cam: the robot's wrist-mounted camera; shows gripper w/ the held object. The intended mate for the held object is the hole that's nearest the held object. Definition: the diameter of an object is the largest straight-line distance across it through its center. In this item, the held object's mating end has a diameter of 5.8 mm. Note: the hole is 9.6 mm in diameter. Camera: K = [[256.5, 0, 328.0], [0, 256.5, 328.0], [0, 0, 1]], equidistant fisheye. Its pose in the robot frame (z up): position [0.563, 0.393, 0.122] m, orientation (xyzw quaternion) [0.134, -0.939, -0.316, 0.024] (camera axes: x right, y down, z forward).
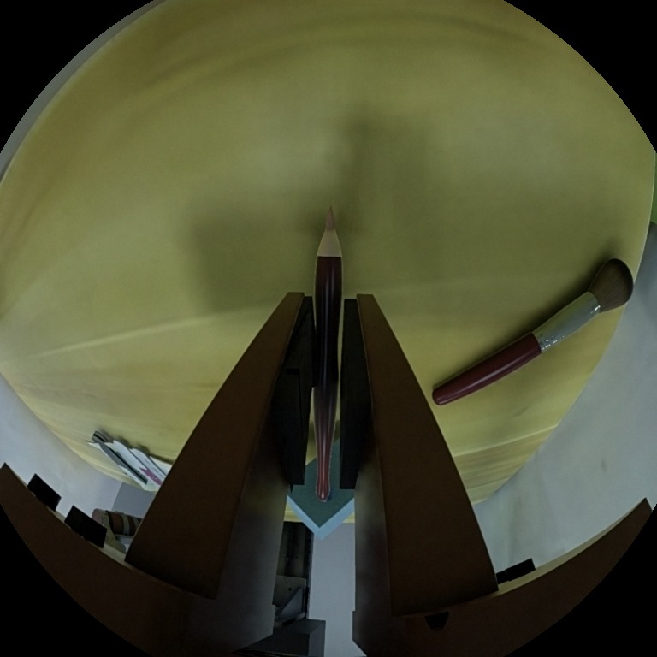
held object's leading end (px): (322, 501)
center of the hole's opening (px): (324, 493)
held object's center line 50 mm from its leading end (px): (324, 413)
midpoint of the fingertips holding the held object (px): (329, 341)
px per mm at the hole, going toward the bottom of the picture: 1.8
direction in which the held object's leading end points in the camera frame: [-0.03, 0.95, 0.31]
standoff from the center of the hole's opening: 17.8 mm
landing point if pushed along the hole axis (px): (322, 509)
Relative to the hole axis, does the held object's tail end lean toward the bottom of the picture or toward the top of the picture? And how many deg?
up, 19°
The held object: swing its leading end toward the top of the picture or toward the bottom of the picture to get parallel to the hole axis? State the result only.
up
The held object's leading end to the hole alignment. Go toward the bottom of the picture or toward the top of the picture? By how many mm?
up, 9.0 mm
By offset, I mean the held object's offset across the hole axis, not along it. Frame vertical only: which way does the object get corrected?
Toward the top
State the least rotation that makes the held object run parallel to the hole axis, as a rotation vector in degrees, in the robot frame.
[-18, -5, 0]
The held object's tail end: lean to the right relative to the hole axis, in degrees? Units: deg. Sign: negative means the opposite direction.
1
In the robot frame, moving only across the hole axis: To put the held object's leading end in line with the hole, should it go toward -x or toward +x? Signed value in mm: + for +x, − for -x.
-0.5
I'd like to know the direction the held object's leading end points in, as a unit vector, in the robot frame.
[-0.24, 0.91, 0.33]
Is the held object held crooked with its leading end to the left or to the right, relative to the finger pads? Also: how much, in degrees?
0°
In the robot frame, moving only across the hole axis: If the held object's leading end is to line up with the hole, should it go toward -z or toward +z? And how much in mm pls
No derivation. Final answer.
-z, 9.0 mm
